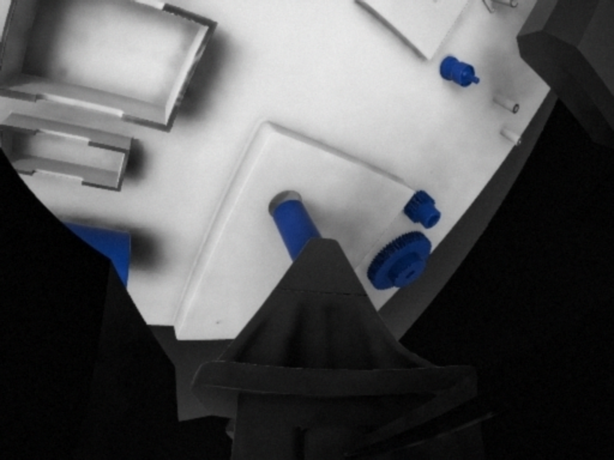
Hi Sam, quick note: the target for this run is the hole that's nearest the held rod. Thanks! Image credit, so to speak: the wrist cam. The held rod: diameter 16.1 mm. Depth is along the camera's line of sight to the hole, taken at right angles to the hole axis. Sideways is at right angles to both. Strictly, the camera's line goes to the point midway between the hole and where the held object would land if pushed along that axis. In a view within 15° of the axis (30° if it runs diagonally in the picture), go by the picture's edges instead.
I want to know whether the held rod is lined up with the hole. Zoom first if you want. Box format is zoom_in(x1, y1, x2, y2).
zoom_in(210, 160, 330, 280)
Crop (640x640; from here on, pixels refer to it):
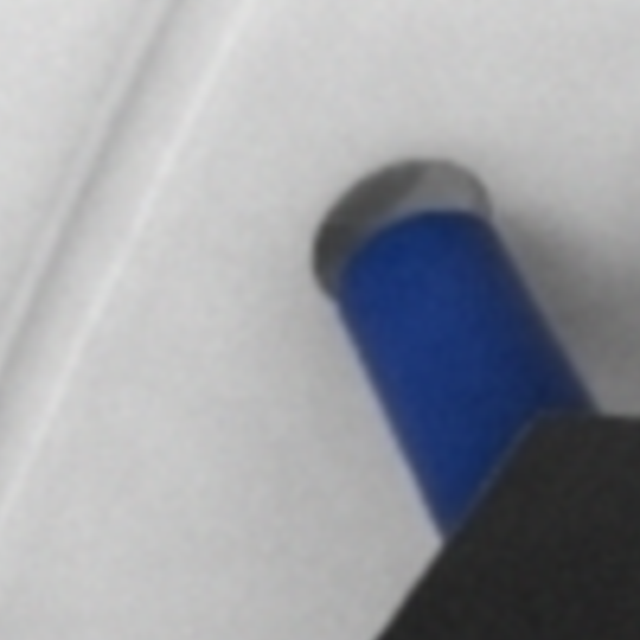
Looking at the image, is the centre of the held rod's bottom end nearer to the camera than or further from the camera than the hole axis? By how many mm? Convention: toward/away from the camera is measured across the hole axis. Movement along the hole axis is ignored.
Further, 2.8 mm
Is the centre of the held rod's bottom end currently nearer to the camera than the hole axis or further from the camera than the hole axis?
Further
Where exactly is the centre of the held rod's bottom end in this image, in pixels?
(420, 277)
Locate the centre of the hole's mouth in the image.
(404, 239)
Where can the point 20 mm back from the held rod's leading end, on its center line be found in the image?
(502, 435)
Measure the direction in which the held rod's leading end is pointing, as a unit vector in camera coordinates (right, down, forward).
[-0.37, -0.68, 0.64]
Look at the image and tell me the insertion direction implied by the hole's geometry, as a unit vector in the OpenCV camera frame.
[-0.40, -0.65, 0.65]
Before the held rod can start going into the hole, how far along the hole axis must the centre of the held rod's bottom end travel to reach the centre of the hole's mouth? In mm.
2.3 mm
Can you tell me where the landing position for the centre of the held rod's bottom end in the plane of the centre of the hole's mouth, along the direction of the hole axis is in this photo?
(411, 261)
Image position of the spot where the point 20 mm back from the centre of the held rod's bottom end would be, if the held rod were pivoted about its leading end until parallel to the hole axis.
(511, 428)
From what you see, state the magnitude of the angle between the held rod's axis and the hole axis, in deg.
3°
